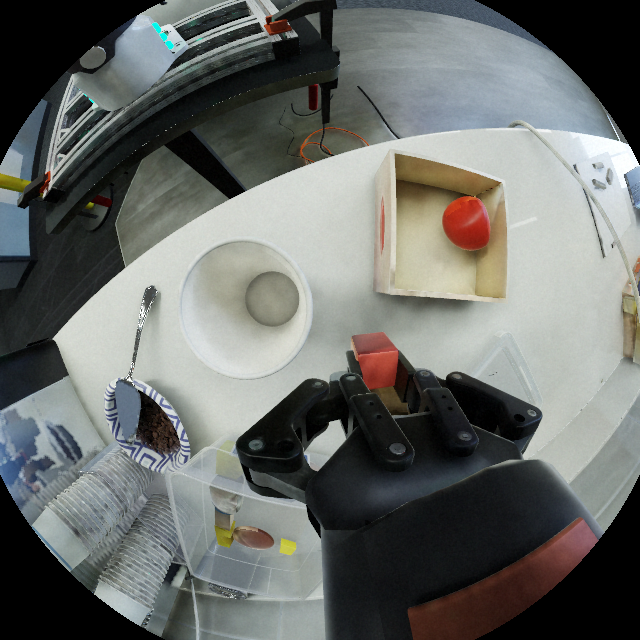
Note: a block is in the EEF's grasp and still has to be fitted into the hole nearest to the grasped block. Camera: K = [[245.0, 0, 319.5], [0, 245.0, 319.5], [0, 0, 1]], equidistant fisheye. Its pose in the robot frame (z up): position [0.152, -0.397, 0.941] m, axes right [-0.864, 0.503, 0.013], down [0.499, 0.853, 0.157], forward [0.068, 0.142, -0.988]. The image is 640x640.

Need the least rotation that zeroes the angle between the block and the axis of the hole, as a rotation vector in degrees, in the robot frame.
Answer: [6, -3, -5]
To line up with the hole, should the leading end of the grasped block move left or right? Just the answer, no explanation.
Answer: Right
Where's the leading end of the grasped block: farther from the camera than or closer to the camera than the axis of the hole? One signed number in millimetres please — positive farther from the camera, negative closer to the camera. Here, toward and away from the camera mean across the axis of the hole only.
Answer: -17
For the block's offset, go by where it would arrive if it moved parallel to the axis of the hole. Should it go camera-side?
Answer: No.
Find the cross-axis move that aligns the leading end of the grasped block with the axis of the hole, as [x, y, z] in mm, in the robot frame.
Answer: [-19.7, 12.1, -10.0]
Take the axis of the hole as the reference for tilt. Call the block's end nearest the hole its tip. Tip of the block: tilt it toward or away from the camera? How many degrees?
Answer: Toward, 8°
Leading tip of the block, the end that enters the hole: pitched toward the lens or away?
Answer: Away
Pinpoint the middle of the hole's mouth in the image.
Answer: (396, 385)
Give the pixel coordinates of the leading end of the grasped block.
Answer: (372, 377)
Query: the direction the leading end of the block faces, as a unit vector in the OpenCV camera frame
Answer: [0.06, 0.96, 0.27]
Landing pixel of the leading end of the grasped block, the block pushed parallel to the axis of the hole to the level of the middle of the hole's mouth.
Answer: (370, 391)
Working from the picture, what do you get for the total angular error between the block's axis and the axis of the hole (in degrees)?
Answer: 8
